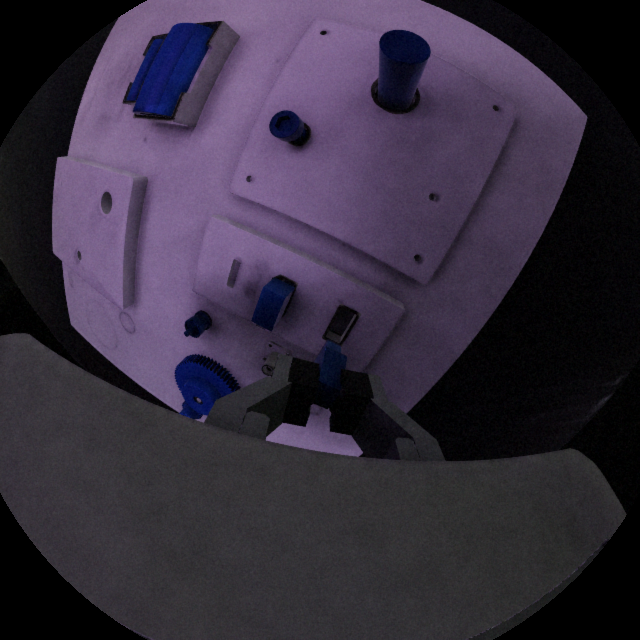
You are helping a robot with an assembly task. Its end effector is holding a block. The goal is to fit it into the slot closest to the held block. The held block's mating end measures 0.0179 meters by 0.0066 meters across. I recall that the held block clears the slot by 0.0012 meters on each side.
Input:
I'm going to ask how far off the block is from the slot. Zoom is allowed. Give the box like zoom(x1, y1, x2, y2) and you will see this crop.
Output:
zoom(240, 280, 420, 460)
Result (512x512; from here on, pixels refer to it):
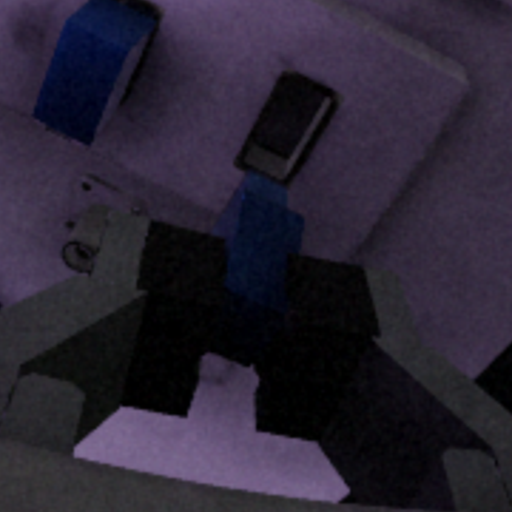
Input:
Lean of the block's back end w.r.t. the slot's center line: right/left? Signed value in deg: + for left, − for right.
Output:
-8
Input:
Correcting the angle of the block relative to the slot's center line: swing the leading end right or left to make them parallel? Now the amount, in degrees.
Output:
Right, 8 degrees
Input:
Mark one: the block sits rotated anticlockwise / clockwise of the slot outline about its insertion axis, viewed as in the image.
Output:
clockwise
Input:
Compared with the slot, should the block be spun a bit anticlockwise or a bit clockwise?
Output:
anticlockwise
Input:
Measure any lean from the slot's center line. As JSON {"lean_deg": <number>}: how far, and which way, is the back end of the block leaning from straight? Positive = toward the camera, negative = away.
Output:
{"lean_deg": 6}
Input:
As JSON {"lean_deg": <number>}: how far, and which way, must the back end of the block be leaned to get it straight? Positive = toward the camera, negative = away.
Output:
{"lean_deg": -6}
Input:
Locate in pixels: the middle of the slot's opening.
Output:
[286, 132]
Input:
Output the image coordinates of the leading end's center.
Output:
[239, 221]
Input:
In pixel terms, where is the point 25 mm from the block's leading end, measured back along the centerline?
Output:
[237, 325]
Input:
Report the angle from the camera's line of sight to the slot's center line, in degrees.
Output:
29 degrees
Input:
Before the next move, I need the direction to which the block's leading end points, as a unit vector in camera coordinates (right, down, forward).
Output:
[0.02, -0.38, 0.92]
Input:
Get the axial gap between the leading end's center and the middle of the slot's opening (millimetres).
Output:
30.2 mm
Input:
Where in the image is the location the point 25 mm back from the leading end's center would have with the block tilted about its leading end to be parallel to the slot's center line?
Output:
[203, 334]
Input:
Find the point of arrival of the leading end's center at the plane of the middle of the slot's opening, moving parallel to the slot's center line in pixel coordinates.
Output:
[267, 128]
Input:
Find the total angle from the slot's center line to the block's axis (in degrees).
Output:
11 degrees
